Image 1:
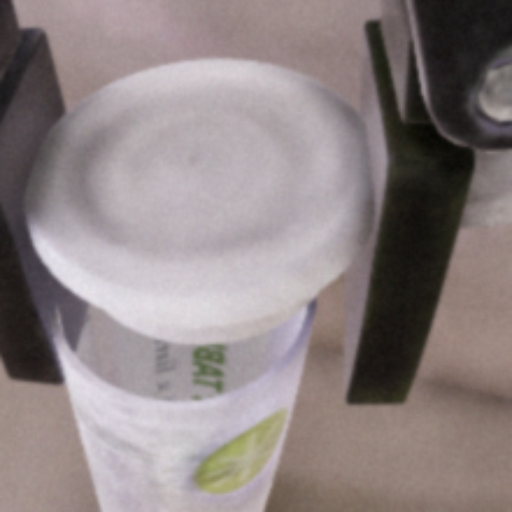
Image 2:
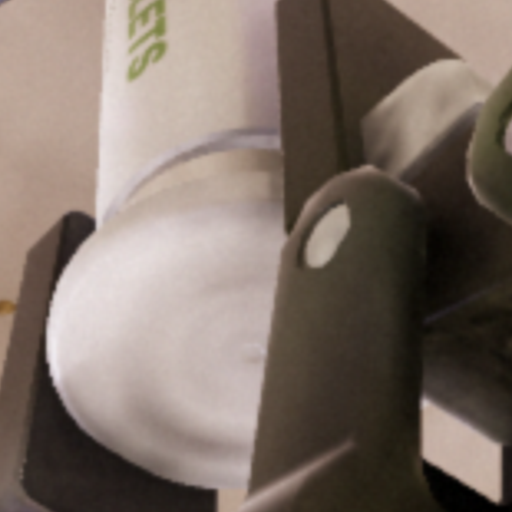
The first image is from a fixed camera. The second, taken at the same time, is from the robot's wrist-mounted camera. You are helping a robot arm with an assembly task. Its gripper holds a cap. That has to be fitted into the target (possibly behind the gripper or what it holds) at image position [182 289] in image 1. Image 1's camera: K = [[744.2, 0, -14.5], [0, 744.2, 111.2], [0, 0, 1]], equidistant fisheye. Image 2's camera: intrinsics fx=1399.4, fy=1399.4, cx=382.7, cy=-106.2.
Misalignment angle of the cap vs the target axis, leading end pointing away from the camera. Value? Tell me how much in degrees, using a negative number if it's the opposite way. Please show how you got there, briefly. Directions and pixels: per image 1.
If it were straight, the cap would be seen about 40° from end-on
It's seen about 43° from end-on
Its back end leans 43 - 40 = 3° farther from the camera, so its leading end points closer to the camera
Final answer: -3

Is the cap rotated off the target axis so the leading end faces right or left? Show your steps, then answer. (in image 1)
Leading end at (207, 236)
10 mm back along its center line: (201, 165)
If it were straight, that would be at (207, 168)
The difference has a component of 5.6 px left
At about 10.36 px/mm, that's 5.6 / 10.36 = 0.5 mm
Its back end leans asin(0.5 / 10) = 3° that way, so its leading end points right
Final answer: Right

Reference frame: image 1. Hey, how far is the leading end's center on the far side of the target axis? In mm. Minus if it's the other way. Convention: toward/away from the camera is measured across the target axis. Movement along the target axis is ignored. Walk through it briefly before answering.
Image 1: leading end at (207, 236), target at (182, 289)
Image 2: leading end at (251, 267), target at (248, 251)
Let g be the gap along the axis, d the offset away from image 1's camera, and s the offset to the right in image 1
s ≈ 2.8 mm
In image 1 it looks 5.4 mm out along the axis: 0.59 g + 0.8 d - 0.02 s = 5.4
In image 2 it looks 1.4 mm out along the axis: 0.64 g - 0.47 d - 0.6 s = 1.4
Solving: g = 6.4 mm, d = 2.1 mm
Final answer: 2.1
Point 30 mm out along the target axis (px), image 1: (169, 68)
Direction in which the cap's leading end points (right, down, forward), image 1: [0.26, 0.79, 0.56]
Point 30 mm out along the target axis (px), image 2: (275, 500)
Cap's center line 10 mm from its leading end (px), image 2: (252, 346)
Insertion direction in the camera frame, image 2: [-0.16, -0.43, 0.89]
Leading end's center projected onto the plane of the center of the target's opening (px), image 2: (246, 223)
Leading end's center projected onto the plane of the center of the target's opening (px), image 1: (207, 273)

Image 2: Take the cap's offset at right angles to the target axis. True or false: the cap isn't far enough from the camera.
True

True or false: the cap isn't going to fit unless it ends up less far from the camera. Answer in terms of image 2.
False
